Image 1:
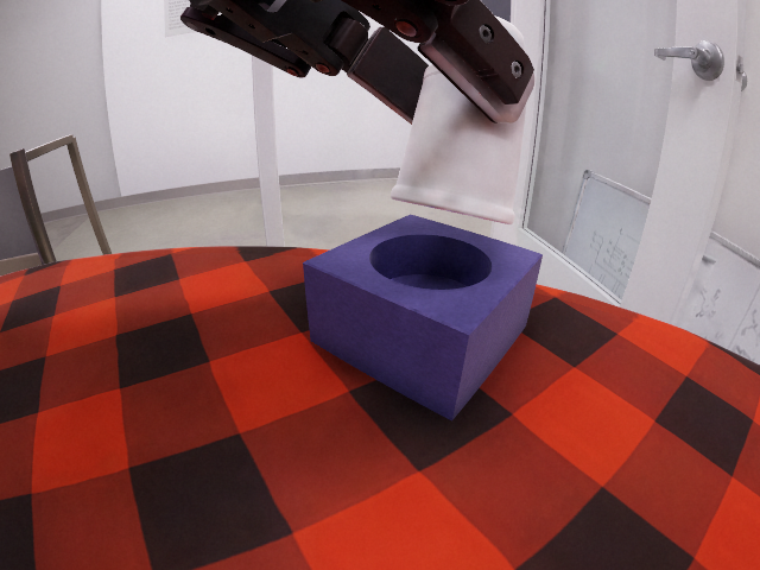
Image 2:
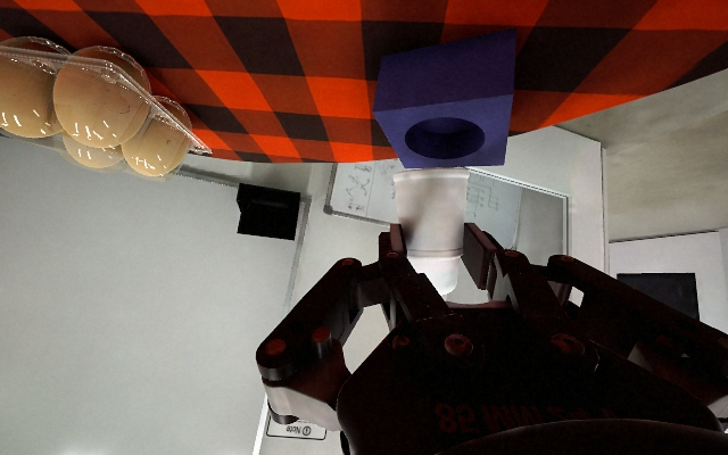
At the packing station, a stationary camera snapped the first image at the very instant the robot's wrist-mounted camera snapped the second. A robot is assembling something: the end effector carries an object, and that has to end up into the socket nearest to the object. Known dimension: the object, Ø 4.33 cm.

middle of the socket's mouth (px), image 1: (431, 258)
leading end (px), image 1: (451, 211)
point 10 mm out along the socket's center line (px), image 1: (433, 233)
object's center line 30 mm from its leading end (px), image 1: (467, 128)
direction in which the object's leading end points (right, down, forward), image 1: [-0.19, 0.96, 0.21]
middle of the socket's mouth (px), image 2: (443, 140)
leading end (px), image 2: (430, 172)
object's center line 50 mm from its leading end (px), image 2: (431, 256)
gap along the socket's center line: 19.4 mm
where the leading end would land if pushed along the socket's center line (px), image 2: (433, 142)
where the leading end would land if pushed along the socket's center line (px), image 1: (446, 261)
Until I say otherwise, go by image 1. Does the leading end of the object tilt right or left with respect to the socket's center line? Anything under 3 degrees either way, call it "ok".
left
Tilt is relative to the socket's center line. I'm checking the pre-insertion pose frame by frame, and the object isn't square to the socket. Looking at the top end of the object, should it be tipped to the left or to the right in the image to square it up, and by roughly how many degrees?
To the left, about 6.9°
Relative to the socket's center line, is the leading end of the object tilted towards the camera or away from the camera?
towards
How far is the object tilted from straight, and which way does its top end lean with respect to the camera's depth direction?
18.9 degrees, top end away from the camera
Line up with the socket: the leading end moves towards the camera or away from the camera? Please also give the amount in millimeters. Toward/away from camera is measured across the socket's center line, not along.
away, 1.7 mm
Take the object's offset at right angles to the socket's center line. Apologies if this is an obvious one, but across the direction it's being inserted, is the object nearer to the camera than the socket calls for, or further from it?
nearer
